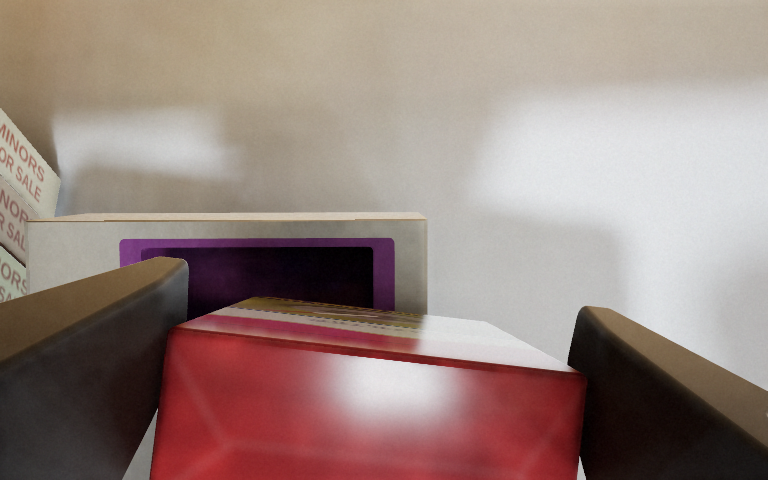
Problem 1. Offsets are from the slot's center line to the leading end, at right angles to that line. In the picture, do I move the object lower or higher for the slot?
Move it higher in the picture.

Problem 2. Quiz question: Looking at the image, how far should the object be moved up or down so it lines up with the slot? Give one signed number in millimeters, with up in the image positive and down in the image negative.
+13.2 mm

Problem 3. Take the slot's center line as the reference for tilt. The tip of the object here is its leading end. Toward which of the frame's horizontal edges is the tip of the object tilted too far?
Toward the bottom edge

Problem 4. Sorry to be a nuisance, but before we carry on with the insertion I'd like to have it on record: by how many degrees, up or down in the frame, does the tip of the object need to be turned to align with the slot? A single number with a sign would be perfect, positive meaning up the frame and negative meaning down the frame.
+5.3°

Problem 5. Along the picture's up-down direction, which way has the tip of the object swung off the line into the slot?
Downward

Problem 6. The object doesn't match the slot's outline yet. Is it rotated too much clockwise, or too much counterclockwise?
It's rotated too much clockwise.

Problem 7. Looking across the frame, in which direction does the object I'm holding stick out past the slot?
To the right.
